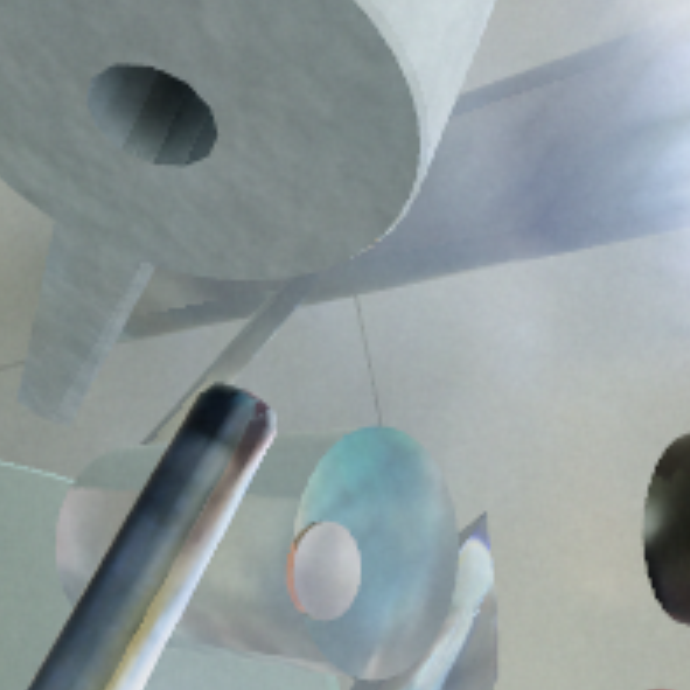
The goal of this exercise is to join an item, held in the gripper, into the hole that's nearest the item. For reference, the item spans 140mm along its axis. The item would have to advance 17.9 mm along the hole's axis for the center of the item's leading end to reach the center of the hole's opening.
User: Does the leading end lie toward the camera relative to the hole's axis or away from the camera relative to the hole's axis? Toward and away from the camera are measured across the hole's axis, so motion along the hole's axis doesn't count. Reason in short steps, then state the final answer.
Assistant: Leading end at [247, 393], hole at [150, 117]
Gap along the axis ≈ 17.9 mm
Pushed straight in, it lands at [322, 216]
Its miss has a component of 23.7 px away from the camera
Scale that way ≈ 7.55 px/mm
Offset = 23.7 / 7.55 = 3.1 mm
Answer: Away

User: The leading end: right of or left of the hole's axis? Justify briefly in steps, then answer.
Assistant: Leading end at [247, 393], hole at [150, 117]
Gap along the axis ≈ 17.9 mm
Pushed straight in, it lands at [322, 216]
Its miss has a component of 197.1 px right
Scale that way ≈ 11.91 px/mm
Offset = 197.1 / 11.91 = 16.5 mm
Answer: Right

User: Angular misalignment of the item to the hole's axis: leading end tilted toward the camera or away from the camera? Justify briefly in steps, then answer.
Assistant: If it were straight, the item would be seen about 64° from end-on
It's seen about 80° from end-on
Its tail end leans 80 - 64 = 16° away from the camera, so its leading end points toward the camera
Answer: Toward
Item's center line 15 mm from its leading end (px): [157, 555]
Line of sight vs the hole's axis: 54°
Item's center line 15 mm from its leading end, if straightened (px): [177, 556]
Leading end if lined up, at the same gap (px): [65, 293]
